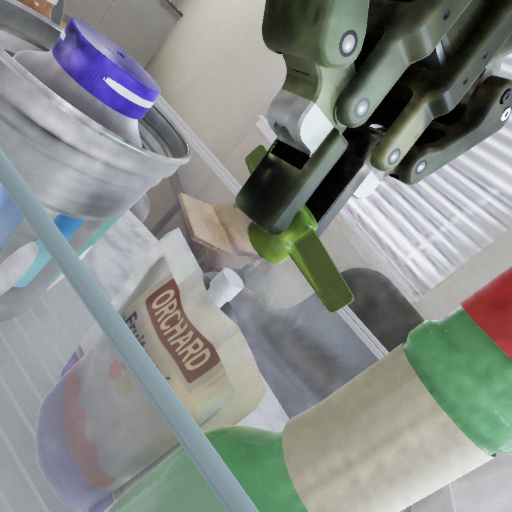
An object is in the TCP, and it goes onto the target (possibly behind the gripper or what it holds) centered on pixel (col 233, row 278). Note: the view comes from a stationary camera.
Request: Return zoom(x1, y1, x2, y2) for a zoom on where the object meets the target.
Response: zoom(190, 150, 340, 300)
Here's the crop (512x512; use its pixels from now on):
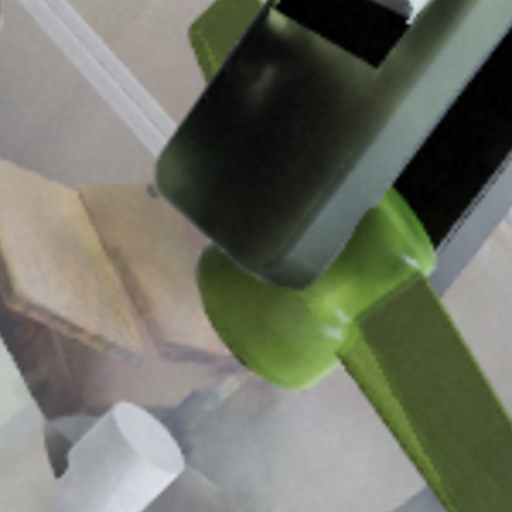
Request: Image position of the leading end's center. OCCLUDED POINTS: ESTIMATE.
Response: (241, 328)
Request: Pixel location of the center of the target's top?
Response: (149, 437)
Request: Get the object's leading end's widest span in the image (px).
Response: 166 px
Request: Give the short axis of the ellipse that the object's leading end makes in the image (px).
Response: 61 px
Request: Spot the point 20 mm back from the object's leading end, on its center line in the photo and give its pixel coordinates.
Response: (394, 213)
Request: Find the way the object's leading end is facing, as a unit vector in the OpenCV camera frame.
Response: [-0.74, 0.55, 0.39]
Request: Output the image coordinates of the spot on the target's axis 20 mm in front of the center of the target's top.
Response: (282, 306)
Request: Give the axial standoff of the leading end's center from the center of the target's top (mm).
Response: 14.3 mm
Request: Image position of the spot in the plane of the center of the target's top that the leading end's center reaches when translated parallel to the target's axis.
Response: (150, 418)
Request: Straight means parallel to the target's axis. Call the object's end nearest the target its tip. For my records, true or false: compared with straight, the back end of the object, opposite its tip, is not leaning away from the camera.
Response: True
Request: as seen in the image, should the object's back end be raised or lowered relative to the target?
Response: it should be raised.
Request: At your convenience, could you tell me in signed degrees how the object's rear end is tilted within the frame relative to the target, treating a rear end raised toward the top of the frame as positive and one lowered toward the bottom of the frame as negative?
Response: -7°
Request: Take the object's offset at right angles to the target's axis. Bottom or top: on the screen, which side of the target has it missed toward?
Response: top
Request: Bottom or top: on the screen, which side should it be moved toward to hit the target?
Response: bottom
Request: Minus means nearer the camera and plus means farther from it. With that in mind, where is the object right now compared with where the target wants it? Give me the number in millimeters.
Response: +3.7 mm
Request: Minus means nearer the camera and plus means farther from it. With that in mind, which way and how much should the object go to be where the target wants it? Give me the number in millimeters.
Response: -3.7 mm
